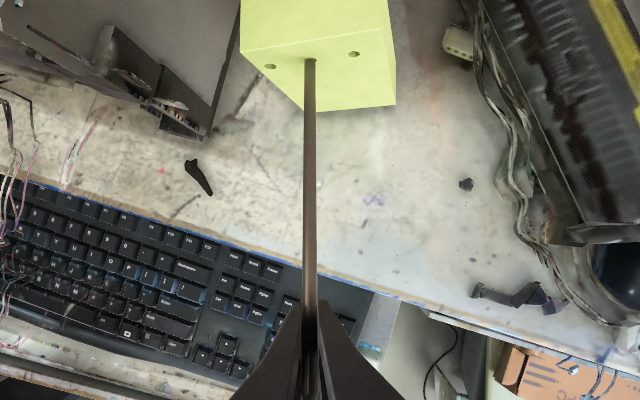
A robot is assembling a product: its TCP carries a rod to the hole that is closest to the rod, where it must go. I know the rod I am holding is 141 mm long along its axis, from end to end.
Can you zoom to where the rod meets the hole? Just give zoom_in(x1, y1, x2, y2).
zoom_in(250, 40, 350, 140)
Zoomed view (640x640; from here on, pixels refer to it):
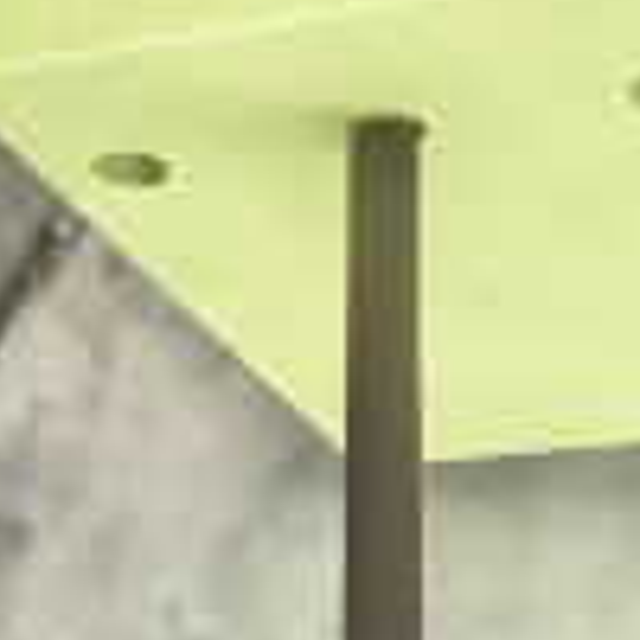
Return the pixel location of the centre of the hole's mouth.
(387,131)
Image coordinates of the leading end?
(383,148)
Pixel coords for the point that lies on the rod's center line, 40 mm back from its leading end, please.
(382,601)
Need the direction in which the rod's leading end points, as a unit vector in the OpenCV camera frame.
[-0.01, -0.94, 0.35]
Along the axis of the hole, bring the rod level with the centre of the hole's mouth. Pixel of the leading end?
(383,121)
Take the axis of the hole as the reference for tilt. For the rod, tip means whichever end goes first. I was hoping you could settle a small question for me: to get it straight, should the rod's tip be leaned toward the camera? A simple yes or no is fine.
Yes
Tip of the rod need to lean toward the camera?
Yes
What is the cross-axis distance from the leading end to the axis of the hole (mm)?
1.7 mm
